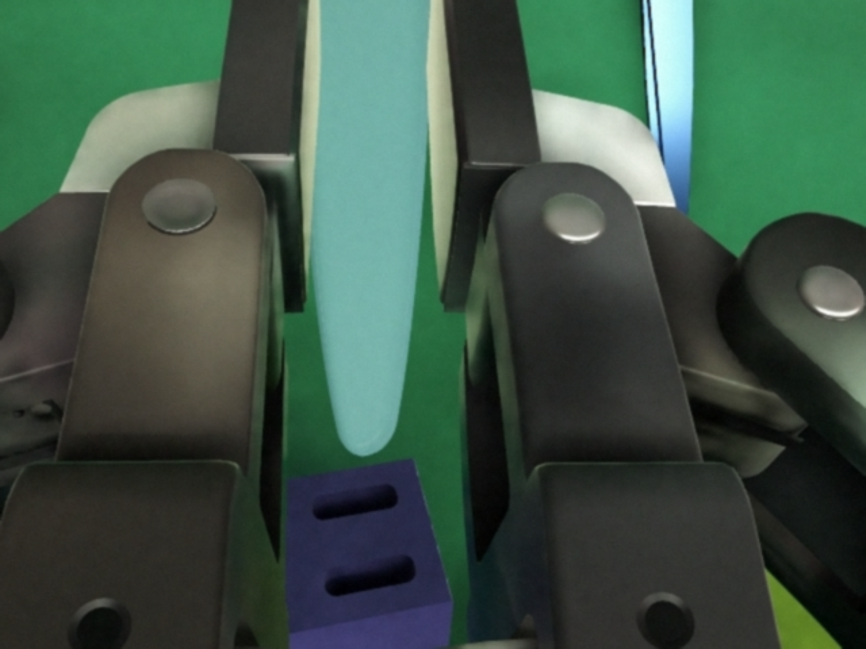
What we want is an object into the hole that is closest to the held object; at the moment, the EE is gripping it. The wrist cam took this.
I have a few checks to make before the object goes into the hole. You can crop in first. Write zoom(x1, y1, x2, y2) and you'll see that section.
zoom(120, 159, 610, 649)
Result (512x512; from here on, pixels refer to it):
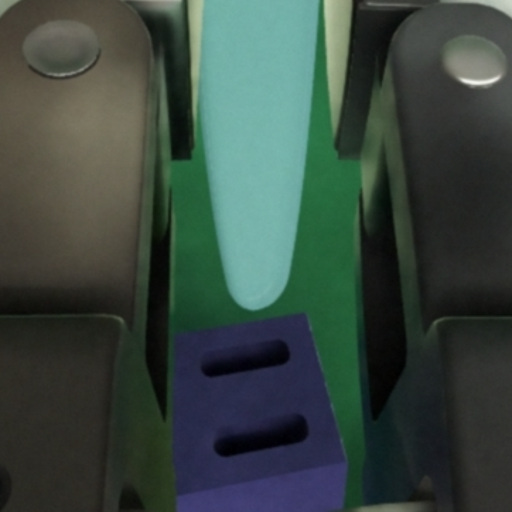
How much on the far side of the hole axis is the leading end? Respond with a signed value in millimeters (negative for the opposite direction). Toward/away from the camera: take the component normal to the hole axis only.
0.2
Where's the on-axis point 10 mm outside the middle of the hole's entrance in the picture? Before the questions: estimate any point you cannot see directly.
(243, 321)
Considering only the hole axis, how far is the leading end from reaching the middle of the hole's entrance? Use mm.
13.5 mm
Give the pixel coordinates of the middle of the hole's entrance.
(245, 358)
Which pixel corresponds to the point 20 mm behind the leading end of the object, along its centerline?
(257, 199)
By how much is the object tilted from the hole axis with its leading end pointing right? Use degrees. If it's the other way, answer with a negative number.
-0.8
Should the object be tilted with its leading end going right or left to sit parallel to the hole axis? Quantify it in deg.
0.8 degrees right
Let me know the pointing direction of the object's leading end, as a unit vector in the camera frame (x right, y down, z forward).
[-0.04, 0.84, 0.55]
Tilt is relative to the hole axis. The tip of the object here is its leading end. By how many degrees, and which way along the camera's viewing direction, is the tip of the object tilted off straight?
10.9° toward the camera
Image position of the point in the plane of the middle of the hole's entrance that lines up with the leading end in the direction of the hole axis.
(259, 356)
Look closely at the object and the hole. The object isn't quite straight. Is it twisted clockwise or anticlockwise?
anticlockwise
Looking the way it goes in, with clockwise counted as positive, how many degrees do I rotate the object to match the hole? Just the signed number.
+14.0
